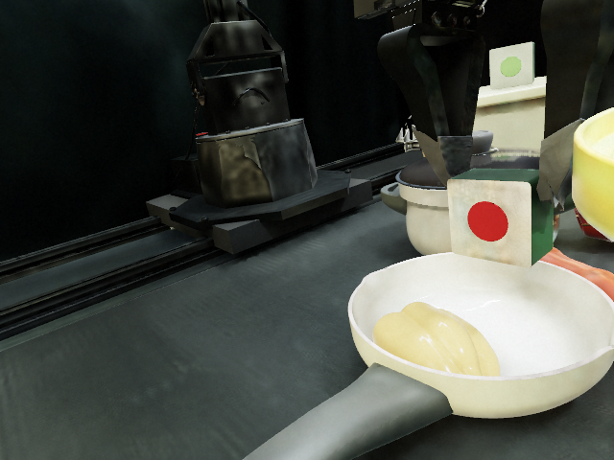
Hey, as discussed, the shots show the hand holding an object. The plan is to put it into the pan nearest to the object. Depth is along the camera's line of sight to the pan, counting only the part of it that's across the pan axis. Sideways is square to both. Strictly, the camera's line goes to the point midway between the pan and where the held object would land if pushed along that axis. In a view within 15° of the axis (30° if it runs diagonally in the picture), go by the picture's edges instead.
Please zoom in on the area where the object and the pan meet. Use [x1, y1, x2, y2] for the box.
[244, 50, 614, 420]
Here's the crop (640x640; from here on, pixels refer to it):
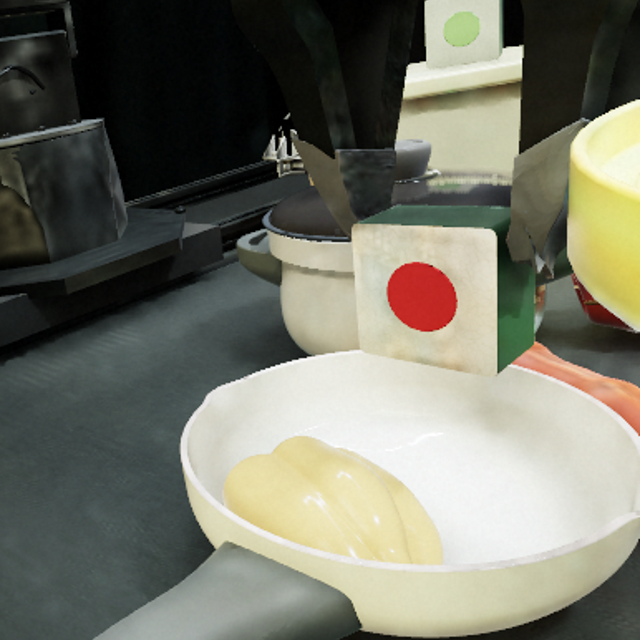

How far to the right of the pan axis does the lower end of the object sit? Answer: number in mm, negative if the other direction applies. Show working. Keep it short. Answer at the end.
Lower end at (443, 350), pan at (388, 433)
Gap along the axis ≈ 22.5 mm
Pushed straight in, it lands at (445, 425)
Its miss has a component of 57.1 px to the right
Scale that way ≈ 3.93 px/mm
Offset = 57.1 / 3.93 = 14.5 mm
Final answer: +14.5

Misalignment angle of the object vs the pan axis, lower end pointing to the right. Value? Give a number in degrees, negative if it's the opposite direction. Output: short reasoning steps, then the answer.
Lower end at (443, 350)
30 mm back along its center line: (440, 241)
If it were straight, that would be at (440, 241)
The difference has a component of 0.7 px to the left
At about 4.35 px/mm, that's 0.7 / 4.35 = 0.2 mm
Its upper end leans asin(0.2 / 30) = 0° that way
Final answer: 0

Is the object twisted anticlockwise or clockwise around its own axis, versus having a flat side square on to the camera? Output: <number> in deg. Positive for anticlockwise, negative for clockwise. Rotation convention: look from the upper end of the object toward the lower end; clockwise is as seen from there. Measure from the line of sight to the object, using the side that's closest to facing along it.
-27

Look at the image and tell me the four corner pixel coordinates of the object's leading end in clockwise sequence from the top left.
(359, 352), (399, 327), (534, 349), (497, 379)

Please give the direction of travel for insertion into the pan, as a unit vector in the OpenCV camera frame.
[0.17, 0.94, 0.31]

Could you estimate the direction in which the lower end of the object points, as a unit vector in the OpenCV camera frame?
[0.17, 0.94, 0.30]

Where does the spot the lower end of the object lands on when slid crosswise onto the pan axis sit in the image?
(384, 359)

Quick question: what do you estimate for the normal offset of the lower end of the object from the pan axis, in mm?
15.5
